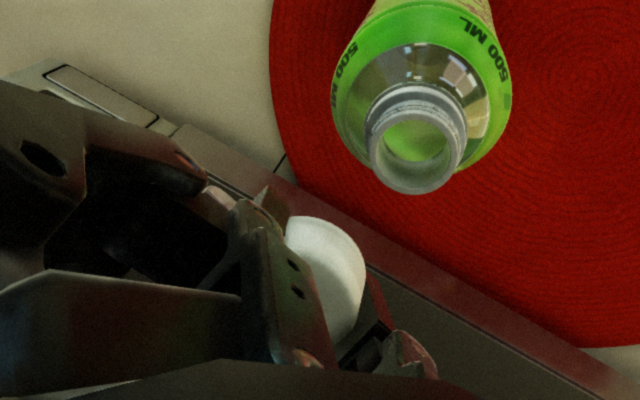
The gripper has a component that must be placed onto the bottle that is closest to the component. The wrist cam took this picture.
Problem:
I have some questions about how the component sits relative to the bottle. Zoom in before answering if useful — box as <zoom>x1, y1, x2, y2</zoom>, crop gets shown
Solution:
<zoom>180, 0, 570, 390</zoom>
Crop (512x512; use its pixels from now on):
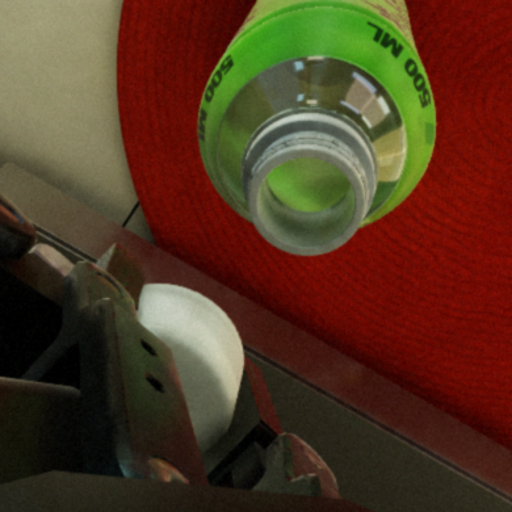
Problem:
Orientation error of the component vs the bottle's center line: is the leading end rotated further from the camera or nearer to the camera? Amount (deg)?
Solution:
further, 1°
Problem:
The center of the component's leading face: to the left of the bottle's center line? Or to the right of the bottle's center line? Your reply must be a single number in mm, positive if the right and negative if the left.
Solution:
-20
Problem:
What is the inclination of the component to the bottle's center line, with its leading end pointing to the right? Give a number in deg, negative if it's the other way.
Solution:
0
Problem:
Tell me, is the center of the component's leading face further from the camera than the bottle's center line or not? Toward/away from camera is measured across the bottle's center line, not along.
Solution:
yes
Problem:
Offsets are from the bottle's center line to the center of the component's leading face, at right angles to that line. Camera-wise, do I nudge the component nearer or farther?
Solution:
nearer
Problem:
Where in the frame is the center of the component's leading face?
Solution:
(166, 350)
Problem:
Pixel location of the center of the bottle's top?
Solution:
(305, 204)
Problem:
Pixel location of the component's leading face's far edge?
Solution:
(152, 412)
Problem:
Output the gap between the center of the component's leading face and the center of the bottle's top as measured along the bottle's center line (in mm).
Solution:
37 mm
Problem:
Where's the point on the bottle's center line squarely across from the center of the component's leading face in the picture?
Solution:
(295, 281)
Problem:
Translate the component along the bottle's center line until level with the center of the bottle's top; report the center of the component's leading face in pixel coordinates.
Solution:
(198, 266)
